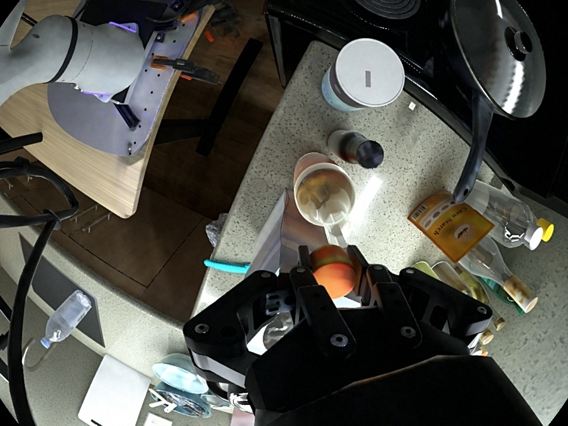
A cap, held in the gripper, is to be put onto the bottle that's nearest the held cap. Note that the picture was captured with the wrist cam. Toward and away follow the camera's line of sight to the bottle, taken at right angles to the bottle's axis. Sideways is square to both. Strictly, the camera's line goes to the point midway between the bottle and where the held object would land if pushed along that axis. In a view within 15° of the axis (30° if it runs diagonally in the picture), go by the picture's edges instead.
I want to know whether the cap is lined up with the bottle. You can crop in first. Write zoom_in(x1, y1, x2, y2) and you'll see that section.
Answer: zoom_in(260, 210, 380, 330)
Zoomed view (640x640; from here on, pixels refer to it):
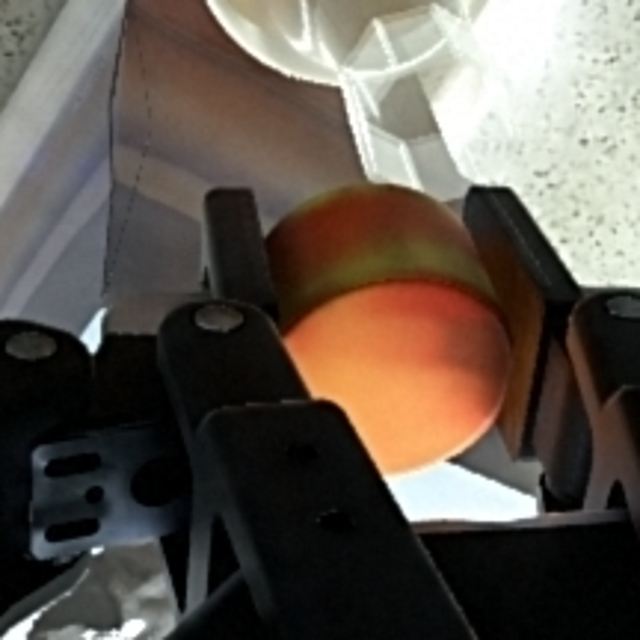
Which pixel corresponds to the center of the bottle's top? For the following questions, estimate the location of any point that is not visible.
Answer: [440, 131]
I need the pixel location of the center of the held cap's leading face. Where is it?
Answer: [362, 278]
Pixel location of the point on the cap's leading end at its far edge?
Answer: [391, 362]
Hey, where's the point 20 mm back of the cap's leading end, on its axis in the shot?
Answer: [385, 372]
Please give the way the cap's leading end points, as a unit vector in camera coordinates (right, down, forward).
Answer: [0.02, -0.38, 0.92]
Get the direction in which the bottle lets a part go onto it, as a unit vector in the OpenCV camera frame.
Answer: [0.03, -0.37, 0.93]
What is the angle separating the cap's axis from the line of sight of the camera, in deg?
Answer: 36 deg
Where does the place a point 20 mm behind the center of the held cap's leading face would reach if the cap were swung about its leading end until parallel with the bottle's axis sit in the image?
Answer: [384, 370]
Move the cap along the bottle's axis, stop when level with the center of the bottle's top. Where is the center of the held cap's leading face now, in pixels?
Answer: [341, 193]
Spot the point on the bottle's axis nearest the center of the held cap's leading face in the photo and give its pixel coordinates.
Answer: [474, 210]
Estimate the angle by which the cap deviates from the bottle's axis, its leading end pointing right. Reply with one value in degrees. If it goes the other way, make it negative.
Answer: 0
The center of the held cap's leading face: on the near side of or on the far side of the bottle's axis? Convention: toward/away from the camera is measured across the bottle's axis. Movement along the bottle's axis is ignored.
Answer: Far side
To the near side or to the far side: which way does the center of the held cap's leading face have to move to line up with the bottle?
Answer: Near side
